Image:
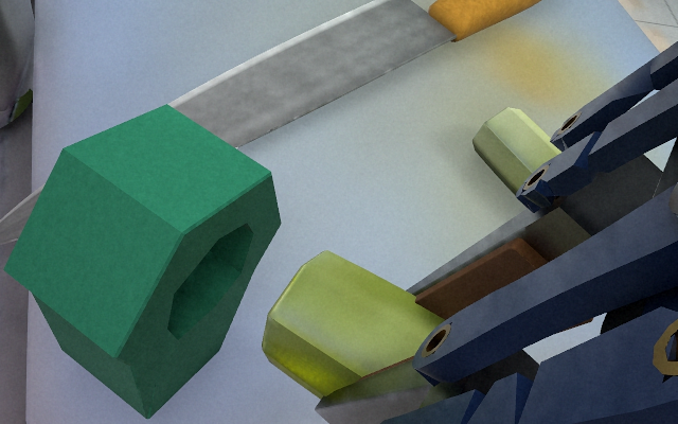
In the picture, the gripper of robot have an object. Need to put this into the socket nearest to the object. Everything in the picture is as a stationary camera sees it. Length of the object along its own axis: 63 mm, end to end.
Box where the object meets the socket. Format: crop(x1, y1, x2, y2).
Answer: crop(100, 64, 460, 424)
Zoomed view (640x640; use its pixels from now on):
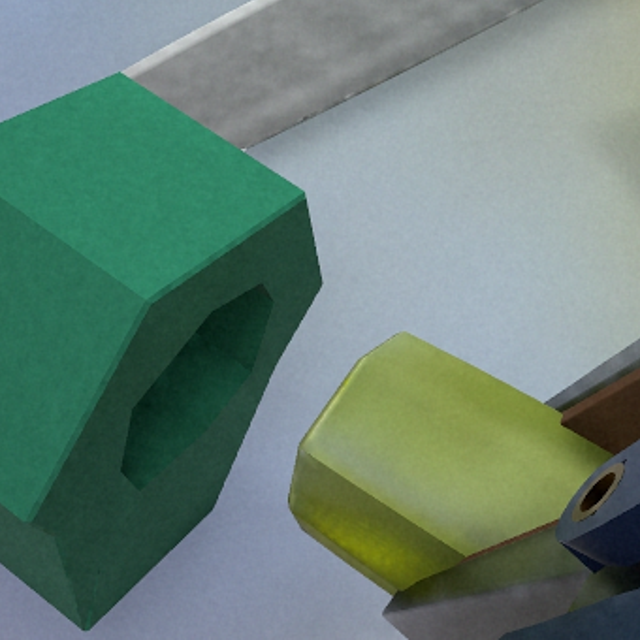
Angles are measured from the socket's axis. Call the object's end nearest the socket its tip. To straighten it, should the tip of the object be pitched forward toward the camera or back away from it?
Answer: The tip should be pitched forward toward the camera.
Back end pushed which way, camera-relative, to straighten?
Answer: Away from the camera.
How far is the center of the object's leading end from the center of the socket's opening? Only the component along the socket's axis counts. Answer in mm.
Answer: 21.5 mm
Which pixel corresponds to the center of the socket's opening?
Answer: (200, 384)
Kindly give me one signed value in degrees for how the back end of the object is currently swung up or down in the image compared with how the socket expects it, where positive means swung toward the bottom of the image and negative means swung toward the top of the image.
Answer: -2.2°
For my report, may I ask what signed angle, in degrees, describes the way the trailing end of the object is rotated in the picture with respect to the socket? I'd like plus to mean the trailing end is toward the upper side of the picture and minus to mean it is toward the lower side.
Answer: +2.2°
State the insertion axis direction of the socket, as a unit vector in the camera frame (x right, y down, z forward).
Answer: [-0.82, -0.53, 0.22]
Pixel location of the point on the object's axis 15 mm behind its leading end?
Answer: (435, 479)
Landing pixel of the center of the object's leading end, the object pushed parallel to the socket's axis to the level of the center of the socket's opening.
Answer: (230, 340)
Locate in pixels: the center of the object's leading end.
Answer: (347, 423)
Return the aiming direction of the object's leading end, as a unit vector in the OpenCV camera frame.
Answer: [-0.83, -0.47, 0.31]
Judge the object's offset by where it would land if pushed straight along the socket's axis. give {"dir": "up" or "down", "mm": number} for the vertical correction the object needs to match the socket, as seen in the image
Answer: {"dir": "down", "mm": 7.6}
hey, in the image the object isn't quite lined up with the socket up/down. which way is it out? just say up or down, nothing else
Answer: up
